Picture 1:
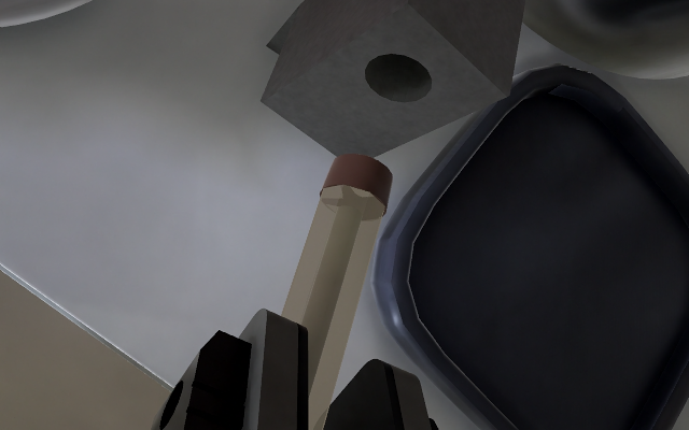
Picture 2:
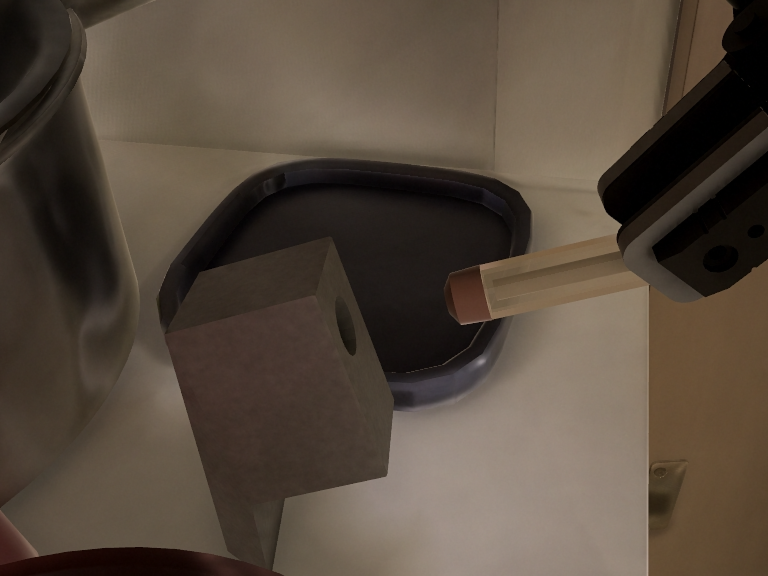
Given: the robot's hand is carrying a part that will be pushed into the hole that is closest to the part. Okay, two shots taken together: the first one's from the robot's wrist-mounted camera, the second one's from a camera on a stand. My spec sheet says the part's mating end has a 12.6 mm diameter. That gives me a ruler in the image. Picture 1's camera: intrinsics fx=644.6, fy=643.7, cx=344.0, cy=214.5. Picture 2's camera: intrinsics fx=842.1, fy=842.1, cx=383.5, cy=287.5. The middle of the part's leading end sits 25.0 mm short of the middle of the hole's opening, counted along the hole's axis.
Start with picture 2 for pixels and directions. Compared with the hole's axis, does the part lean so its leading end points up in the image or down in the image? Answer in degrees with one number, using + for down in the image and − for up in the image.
-2

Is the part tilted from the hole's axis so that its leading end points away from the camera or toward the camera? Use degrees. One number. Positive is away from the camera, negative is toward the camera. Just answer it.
-1

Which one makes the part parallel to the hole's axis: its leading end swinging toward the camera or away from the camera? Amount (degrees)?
Away, 1°

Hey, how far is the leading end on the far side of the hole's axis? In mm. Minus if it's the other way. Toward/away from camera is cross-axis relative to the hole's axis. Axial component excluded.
-3.2

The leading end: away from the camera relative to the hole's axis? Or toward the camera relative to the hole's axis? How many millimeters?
Toward, 3.2 mm
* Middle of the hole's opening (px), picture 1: (398, 79)
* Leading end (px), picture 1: (364, 163)
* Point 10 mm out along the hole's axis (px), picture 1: (387, 114)
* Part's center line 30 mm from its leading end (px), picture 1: (320, 307)
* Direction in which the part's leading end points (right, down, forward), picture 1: [0.26, -0.85, 0.46]
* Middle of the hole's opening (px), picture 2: (346, 325)
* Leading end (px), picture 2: (447, 300)
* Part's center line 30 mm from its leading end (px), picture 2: (579, 271)
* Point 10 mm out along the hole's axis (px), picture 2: (386, 315)
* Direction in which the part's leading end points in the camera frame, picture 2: [-0.96, 0.22, 0.17]
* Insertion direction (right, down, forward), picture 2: [-0.95, 0.25, 0.20]
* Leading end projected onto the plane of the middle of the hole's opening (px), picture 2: (342, 327)
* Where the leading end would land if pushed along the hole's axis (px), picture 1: (392, 68)
